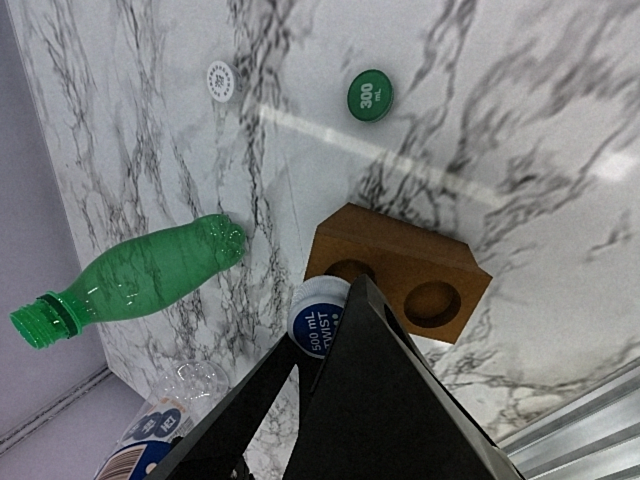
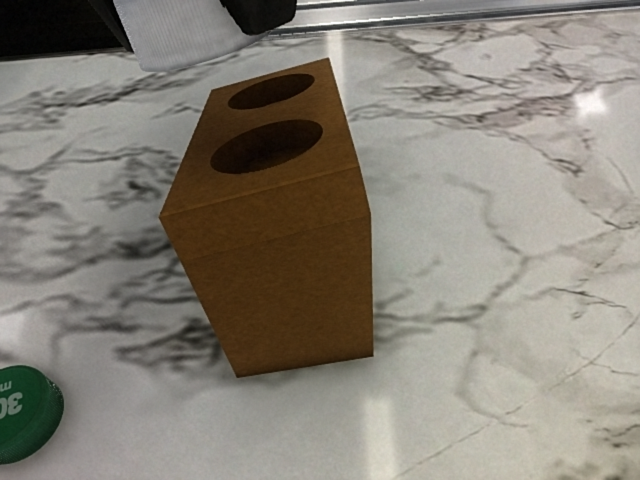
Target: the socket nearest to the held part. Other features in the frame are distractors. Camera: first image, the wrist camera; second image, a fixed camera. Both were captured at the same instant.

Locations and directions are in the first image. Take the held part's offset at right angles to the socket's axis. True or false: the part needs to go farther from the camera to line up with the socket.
True

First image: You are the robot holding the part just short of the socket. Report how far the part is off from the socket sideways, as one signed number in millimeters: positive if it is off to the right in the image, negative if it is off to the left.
-12 mm
